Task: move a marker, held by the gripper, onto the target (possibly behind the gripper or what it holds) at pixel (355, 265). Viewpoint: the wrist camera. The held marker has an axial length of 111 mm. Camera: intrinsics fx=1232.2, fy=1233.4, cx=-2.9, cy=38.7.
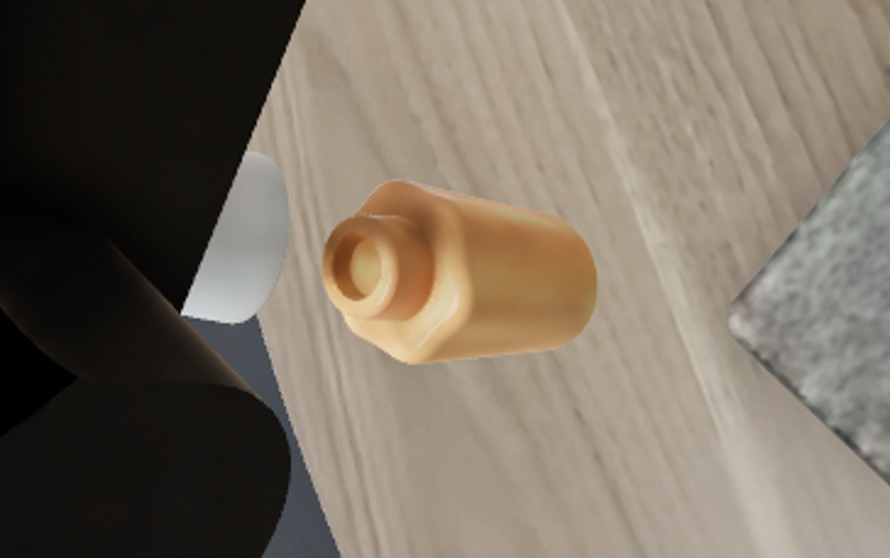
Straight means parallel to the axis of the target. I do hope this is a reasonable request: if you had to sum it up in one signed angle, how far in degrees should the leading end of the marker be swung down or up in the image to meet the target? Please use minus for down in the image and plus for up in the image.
+6°

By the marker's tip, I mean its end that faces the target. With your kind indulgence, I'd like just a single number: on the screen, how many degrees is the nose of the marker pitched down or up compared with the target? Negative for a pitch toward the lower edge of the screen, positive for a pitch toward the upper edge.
-6°

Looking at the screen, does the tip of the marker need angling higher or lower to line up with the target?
Higher

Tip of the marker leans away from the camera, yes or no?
No

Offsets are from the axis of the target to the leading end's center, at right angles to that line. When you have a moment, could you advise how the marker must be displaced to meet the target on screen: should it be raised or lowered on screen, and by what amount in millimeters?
Lowered, 2 mm

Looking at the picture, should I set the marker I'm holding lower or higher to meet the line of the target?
lower

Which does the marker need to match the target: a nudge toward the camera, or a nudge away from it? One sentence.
It needs a nudge toward the camera.

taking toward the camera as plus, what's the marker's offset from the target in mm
-3 mm
